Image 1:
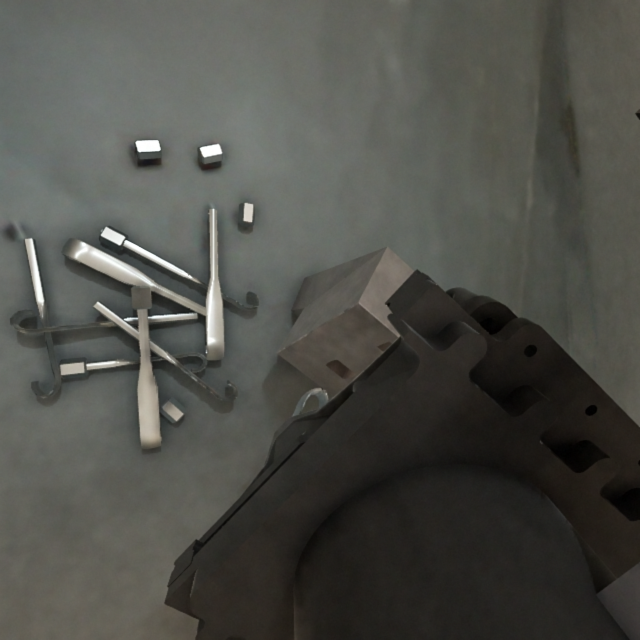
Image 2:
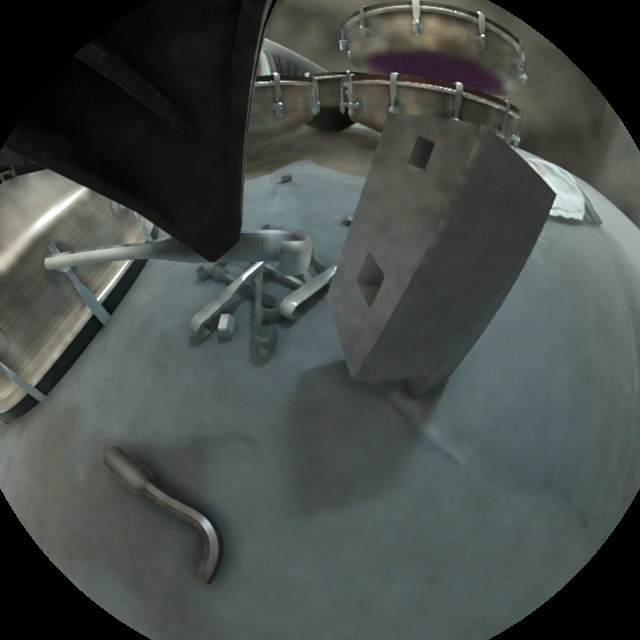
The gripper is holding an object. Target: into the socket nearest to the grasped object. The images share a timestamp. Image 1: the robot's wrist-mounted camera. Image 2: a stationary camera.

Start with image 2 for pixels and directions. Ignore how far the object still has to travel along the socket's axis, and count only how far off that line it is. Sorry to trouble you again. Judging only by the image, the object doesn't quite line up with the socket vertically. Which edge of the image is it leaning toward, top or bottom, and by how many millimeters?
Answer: Top, 5.6 mm
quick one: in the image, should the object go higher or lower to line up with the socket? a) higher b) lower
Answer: b
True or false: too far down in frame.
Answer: False
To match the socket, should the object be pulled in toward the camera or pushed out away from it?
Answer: Pulled in
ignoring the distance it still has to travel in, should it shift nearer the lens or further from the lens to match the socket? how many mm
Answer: nearer the lens, 3.8 mm
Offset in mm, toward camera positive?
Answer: -3.8 mm
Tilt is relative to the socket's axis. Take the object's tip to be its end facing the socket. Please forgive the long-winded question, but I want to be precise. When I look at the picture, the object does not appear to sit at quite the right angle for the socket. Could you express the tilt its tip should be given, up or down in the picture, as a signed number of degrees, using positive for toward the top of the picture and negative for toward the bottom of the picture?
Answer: -4°
